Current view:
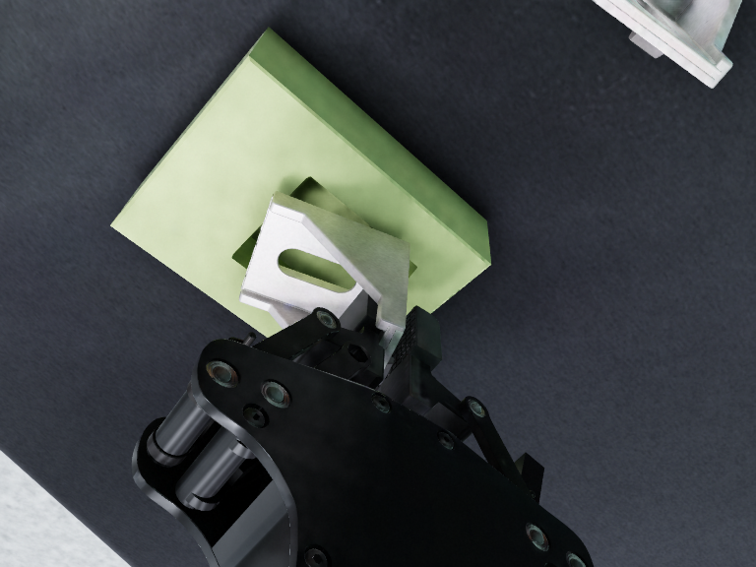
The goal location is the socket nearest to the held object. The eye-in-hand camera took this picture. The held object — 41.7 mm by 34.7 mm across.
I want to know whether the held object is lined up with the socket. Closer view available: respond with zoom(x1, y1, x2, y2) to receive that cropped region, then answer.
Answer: zoom(190, 70, 520, 400)
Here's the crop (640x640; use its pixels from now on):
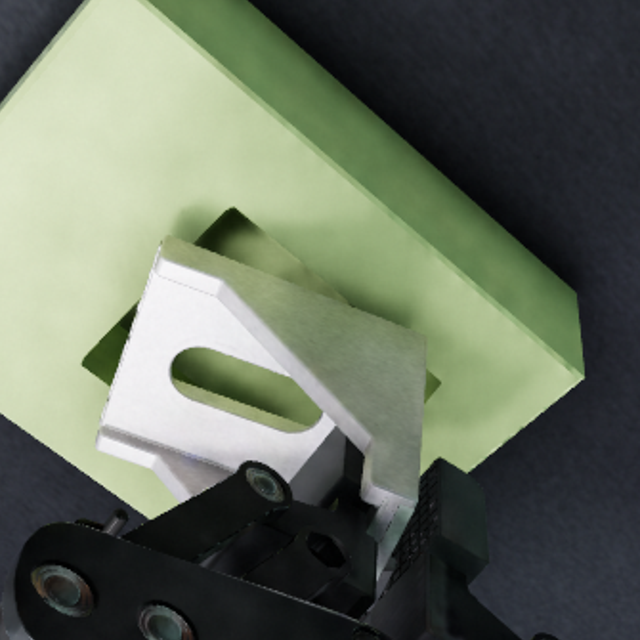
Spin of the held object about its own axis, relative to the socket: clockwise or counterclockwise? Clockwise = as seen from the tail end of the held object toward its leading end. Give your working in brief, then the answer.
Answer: Across its leading end, its midline runs from [148, 330] to [380, 413]
Matched to the socket, that would run from [169, 297] to [356, 443]
So it's rolled about 21° counterclockwise
So: counterclockwise
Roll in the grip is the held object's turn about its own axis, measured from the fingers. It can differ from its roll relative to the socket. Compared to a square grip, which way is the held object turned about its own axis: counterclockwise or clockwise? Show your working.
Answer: Across its leading end, its midline runs from [148, 330] to [380, 413]
Square in the fingers, that would run from [160, 307] to [366, 434]
So it's rolled about 14° counterclockwise
So: counterclockwise
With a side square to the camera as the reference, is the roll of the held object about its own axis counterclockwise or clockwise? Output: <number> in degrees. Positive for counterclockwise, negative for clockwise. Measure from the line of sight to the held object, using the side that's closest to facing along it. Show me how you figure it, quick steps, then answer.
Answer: Across its leading end, its midline runs from [148, 330] to [380, 413]
Square to the camera, that would run from [145, 343] to [384, 401]
So it's rolled about 7° clockwise
So: -7
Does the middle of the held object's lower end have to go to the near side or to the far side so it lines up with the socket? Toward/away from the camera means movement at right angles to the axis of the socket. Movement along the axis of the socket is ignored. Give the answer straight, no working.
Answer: far side
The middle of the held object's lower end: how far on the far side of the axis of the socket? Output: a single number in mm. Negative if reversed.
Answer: -2.0
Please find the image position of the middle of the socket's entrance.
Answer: [266, 376]
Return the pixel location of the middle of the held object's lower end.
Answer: [265, 372]
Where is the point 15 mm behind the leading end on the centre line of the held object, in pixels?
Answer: [251, 430]
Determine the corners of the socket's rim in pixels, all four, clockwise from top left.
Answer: [230, 203], [456, 389], [297, 525], [78, 363]
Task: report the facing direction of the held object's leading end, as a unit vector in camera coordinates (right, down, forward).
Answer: [0.07, -0.56, 0.83]
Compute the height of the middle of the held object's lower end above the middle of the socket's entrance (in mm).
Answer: 2.0
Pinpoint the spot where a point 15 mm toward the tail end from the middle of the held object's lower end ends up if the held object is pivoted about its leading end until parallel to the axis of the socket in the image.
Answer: [252, 430]
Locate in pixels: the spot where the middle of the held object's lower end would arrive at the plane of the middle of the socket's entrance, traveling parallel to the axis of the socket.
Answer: [267, 365]
